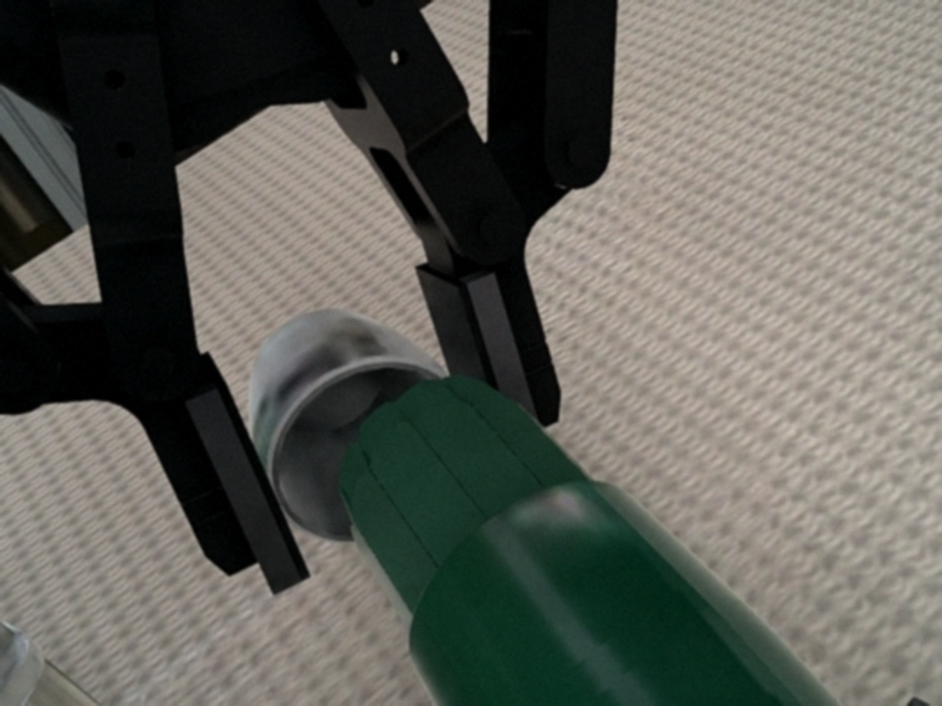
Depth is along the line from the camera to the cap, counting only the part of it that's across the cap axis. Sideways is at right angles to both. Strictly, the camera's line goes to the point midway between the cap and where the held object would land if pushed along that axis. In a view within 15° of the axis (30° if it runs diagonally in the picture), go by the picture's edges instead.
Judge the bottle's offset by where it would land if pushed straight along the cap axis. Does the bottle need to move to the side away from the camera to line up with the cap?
Yes
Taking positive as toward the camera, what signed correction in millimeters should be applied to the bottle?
-10 mm
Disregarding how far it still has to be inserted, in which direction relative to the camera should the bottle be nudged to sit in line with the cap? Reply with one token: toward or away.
away
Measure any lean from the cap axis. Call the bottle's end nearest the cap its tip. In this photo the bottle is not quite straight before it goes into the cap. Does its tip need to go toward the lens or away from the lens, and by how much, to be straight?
Away from the lens, 9°
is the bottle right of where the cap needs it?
yes
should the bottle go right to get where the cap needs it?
no
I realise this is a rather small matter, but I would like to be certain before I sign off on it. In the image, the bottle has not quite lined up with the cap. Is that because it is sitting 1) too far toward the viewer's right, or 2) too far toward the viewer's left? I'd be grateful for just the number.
1
